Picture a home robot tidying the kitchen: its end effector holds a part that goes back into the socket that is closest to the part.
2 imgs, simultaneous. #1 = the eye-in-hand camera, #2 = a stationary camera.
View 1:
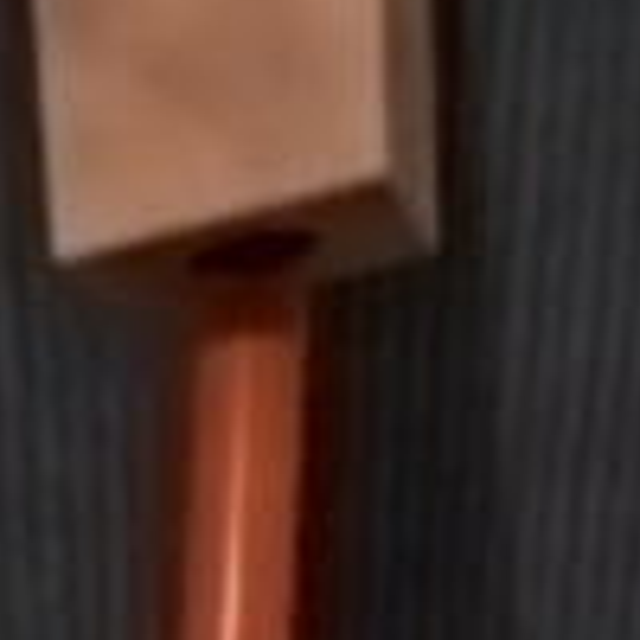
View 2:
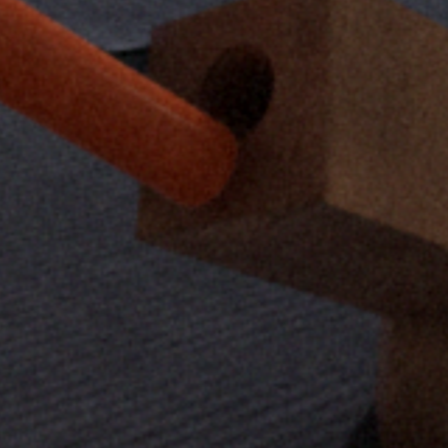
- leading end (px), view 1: [252, 301]
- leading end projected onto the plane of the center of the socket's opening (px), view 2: [216, 170]
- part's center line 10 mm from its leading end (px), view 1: [245, 441]
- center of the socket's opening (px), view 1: [253, 253]
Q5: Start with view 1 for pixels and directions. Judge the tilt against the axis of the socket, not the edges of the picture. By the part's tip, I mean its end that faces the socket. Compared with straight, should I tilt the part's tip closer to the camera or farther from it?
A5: Closer to the camera.
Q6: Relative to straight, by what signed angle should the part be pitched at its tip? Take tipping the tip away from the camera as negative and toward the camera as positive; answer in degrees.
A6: +10°
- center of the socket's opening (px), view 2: [234, 92]
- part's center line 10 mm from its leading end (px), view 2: [123, 118]
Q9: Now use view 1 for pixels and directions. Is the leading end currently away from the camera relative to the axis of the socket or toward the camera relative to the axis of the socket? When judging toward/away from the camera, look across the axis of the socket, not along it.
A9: away
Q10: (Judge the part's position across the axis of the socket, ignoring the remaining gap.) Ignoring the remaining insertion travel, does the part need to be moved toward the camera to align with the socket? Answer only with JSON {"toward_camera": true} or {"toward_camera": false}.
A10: {"toward_camera": true}
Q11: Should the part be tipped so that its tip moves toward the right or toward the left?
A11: Its tip should move toward the left.
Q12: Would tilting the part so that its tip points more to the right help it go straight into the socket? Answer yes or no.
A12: no
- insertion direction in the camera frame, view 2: [0.69, 0.32, 0.65]
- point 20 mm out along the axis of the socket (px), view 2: [71, 25]
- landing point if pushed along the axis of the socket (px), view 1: [251, 282]
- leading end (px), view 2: [206, 167]
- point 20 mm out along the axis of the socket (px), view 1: [268, 553]
